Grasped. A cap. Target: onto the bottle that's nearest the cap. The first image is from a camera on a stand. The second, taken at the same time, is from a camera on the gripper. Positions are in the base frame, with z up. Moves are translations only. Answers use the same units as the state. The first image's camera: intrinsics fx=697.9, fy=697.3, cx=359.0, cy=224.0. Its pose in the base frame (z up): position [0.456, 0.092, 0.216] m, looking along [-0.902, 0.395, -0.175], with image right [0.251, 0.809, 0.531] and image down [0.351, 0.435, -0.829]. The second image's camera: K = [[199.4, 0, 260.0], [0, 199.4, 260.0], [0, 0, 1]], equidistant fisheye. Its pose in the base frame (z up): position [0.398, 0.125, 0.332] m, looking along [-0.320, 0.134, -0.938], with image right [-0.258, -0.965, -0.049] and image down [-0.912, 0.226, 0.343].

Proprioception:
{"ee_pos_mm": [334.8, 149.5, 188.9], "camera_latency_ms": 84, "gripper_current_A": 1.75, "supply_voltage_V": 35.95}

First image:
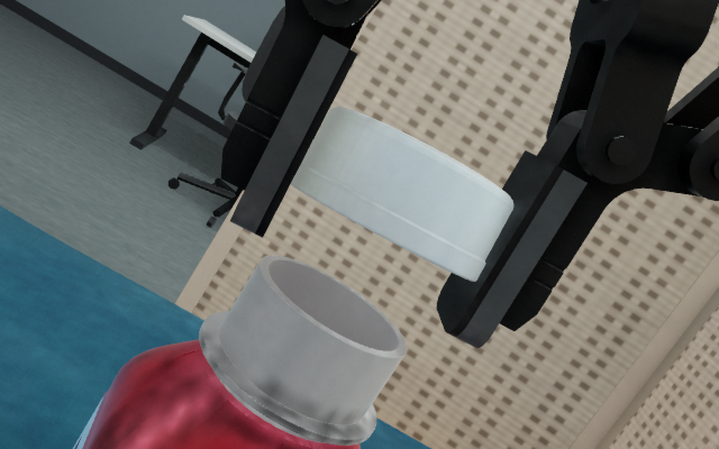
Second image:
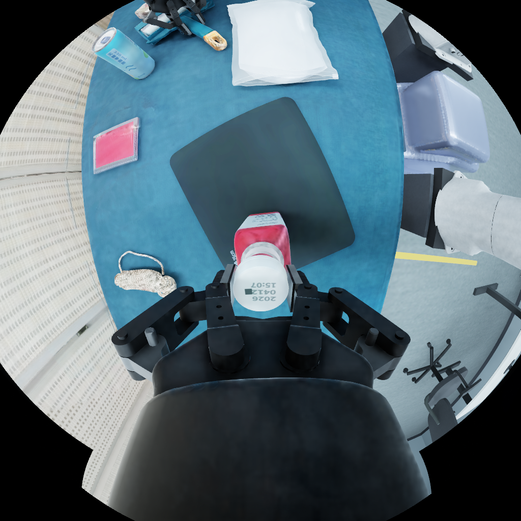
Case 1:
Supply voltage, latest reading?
35.95 V
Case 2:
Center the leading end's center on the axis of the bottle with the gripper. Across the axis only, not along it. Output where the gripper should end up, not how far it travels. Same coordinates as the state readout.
[334.4, 149.5, 188.9]
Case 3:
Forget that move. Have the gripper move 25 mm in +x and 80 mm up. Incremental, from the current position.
[25.0, 0.0, 80.0]
